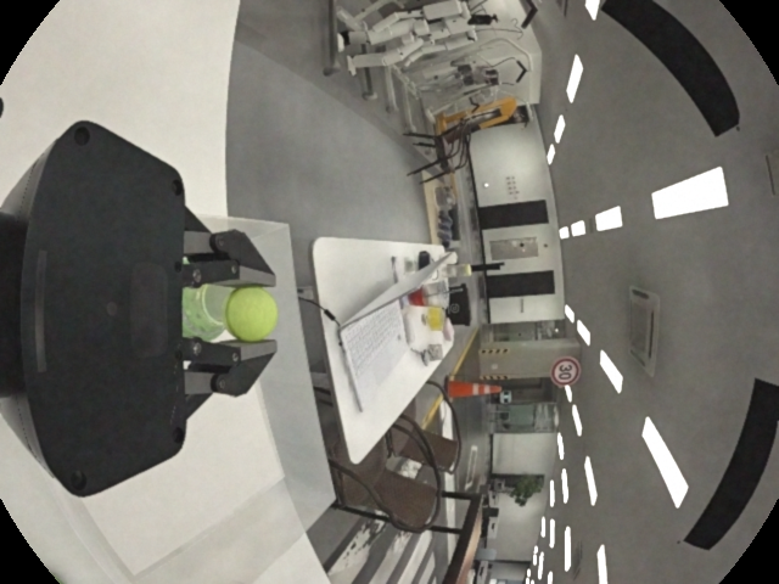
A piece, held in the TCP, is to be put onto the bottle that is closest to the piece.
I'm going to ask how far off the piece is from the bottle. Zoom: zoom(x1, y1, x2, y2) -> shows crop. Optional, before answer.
zoom(170, 250, 300, 380)
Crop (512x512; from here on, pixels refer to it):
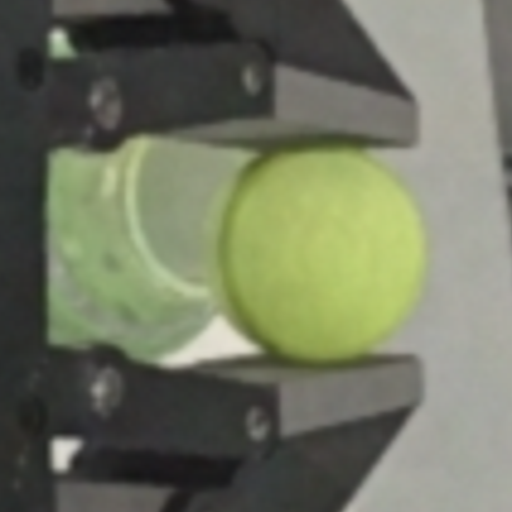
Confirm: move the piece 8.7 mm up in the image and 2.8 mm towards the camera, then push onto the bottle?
Not yet. Swing the piece's rear end 24° away from the camera, pivoting on its leading end. Then make that move, and guide it straight on.
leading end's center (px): [303, 252]
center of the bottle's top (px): [247, 195]
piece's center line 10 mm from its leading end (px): [322, 252]
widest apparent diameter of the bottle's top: 177 px
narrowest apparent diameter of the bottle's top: 139 px
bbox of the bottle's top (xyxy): [174, 107, 314, 283]
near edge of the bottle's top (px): [174, 198]
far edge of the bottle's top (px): [314, 192]
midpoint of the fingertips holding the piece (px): [336, 252]
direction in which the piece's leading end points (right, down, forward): [-0.68, 0.07, 0.73]
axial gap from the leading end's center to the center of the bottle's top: 8.6 mm
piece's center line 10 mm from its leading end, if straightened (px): [348, 250]
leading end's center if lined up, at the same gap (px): [283, 191]
